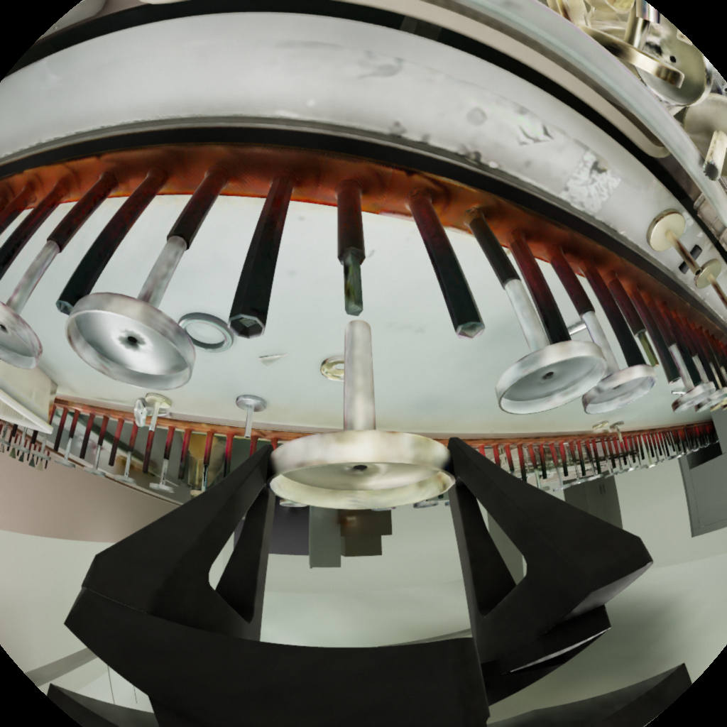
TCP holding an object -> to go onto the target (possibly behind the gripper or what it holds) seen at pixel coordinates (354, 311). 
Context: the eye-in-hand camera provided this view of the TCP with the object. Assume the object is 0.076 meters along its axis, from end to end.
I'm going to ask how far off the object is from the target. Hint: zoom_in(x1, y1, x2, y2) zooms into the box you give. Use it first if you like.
zoom_in(310, 290, 410, 390)
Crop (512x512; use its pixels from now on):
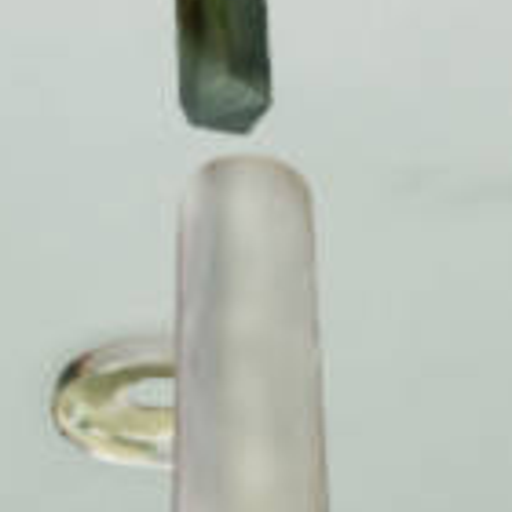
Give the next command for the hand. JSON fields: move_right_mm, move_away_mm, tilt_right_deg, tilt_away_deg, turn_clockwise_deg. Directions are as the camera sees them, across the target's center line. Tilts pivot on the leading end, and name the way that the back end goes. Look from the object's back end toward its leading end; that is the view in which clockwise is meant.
{"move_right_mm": -1.7, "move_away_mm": -0.8, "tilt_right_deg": 0, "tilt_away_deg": 6, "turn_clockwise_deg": 0}
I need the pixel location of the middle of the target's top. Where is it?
(225, 111)
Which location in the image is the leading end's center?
(244, 201)
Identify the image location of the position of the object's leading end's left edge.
(177, 202)
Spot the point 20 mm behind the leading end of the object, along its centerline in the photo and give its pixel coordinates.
(247, 373)
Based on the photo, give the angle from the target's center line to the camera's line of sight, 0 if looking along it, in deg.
50
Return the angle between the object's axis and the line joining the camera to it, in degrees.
47
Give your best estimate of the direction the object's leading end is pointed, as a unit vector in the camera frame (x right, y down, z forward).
[-0.02, -0.80, 0.60]
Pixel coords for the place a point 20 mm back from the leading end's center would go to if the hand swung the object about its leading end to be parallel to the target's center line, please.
(248, 388)
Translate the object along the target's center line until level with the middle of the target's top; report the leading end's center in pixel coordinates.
(243, 117)
